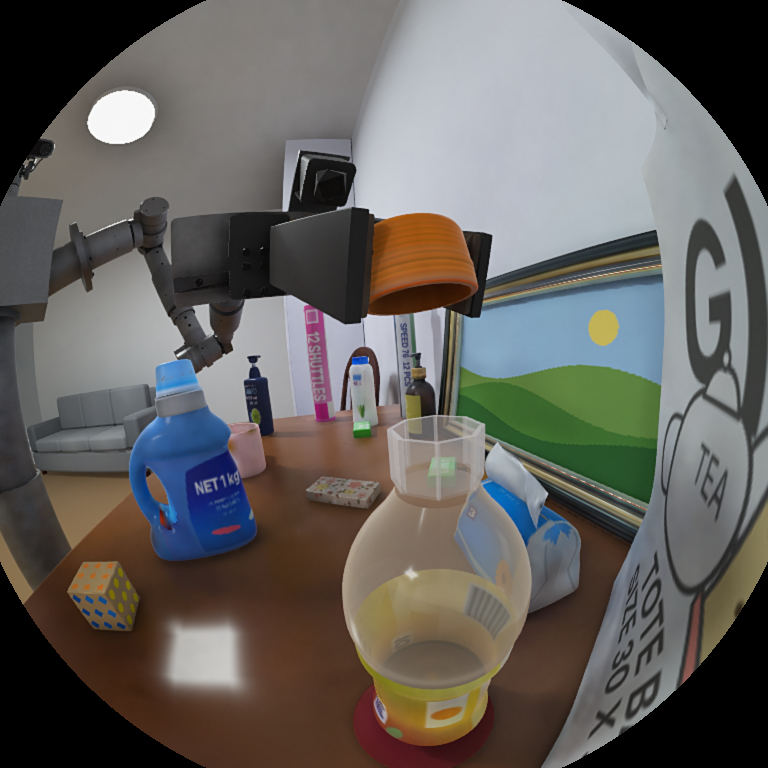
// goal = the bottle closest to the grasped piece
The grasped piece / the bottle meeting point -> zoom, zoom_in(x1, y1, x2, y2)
zoom_in(290, 190, 590, 490)
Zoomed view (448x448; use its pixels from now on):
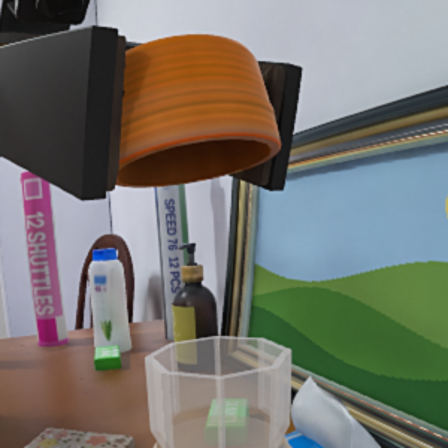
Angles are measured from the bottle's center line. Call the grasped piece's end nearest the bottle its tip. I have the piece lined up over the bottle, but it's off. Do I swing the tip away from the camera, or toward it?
Away from the camera.
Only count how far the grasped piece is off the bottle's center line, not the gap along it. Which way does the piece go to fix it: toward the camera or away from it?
Toward the camera, 2.0 mm.
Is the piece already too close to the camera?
No
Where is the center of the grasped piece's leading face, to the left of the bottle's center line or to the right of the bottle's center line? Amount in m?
Left, 0.0022 m
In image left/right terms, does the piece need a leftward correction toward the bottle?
No
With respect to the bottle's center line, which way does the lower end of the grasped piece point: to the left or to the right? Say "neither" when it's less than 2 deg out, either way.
Right
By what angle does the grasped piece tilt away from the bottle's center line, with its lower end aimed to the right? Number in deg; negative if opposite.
6
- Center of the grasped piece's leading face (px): (193, 165)
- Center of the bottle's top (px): (218, 354)
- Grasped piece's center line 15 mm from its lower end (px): (178, 89)
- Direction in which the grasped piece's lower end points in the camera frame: [0.17, 0.99, 0.03]
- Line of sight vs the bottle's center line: 73 deg
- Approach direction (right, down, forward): [0.08, 0.99, 0.13]
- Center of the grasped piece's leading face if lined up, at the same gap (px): (206, 162)
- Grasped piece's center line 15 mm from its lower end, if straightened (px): (186, 86)
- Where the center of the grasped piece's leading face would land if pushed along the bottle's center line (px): (206, 351)
